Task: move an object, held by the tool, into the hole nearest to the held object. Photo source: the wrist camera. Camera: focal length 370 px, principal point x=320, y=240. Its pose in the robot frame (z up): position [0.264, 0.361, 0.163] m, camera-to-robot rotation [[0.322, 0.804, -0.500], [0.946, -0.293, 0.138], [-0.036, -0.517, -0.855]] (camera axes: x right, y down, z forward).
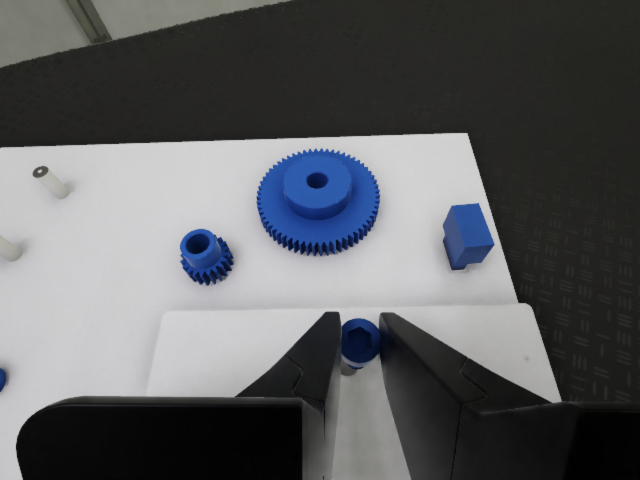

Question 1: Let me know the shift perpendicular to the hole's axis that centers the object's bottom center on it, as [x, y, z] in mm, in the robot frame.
[-1.2, -2.8, 0.0]

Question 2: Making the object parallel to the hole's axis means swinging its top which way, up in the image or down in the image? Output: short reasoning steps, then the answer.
Bottom at x=356, y=357
20 mm back along its center line: x=358, y=345
If it were straight, that would be at x=359, y=341
The difference has a component of 4.2 px down in the image
At about 3.26 px/mm, that's 4.2 / 3.26 = 1.3 mm
Its top leans asin(1.3 / 20) = 4° that way, so its bottom points up in the image
Final answer: Up

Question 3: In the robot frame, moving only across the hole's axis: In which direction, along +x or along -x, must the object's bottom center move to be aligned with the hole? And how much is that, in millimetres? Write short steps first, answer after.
Move right ≈ -3.0 mm, along [0.32, 0.95, 0.00]
Move down in the image ≈ -0.2 mm, along [0.95, -0.32, 0.00]
x: -3.0 × 0.32 + -0.2 × 0.95 = -1.2 mm
Final answer: 1.2 mm -x

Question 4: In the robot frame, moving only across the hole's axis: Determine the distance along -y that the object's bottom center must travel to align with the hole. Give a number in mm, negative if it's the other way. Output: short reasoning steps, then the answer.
Move right ≈ -3.0 mm, along [0.32, 0.95, 0.00]
Move down in the image ≈ -0.2 mm, along [0.95, -0.32, 0.00]
y: -3.0 × 0.95 + -0.2 × -0.32 = -2.8 mm
Final answer: 2.8

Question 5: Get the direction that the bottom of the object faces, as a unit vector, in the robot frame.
[-0.05, 0.04, -1.00]

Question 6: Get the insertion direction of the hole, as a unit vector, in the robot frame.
[0.00, 0.00, -1.00]

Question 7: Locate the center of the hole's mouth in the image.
x=347, y=363

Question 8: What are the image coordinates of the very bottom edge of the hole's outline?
x=347, y=375

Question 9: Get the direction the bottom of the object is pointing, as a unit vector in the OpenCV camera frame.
[0.06, 0.46, 0.89]

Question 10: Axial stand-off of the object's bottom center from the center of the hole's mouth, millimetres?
Can't tell exactly from nearly end-on: probably 1 to 17 mm. A side view would settle it.

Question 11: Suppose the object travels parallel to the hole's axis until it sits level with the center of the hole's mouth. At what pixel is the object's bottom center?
x=355, y=363

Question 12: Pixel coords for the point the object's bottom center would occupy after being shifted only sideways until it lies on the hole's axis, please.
x=347, y=356
